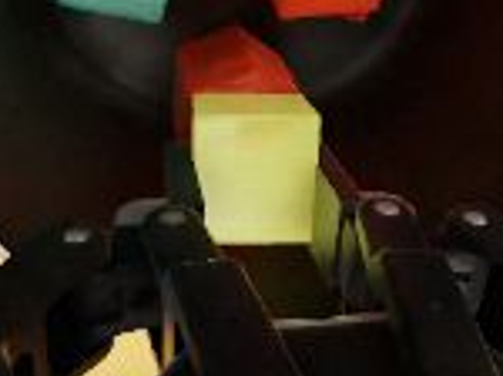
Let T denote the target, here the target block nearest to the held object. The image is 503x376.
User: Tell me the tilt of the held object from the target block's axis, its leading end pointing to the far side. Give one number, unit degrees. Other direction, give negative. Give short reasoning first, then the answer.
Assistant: If it were straight, the held object would be seen about 33° from end-on
It's seen about 16° from end-on
Its back end leans 33 - 16 = 17° to the near side, so its leading end points to the far side
Answer: 17

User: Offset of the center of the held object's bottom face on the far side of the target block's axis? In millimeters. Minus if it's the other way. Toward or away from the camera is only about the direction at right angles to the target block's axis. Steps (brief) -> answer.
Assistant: Leading end at (246, 150), target block at (243, 134)
Gap along the axis ≈ 13.1 mm
Pushed straight on, it lands at (239, 127)
Its miss has a component of 7.8 px to the near side
Scale that way ≈ 2.87 px/mm
Offset = 7.8 / 2.87 = 2.7 mm
Answer: -2.7

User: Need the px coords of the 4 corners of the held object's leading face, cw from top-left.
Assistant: (192, 92), (301, 92), (296, 204), (192, 205)

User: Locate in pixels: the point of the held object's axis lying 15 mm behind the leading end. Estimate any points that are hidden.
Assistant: (250, 166)

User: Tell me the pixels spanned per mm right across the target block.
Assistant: 3.3

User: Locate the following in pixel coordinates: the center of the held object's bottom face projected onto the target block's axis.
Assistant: (250, 157)
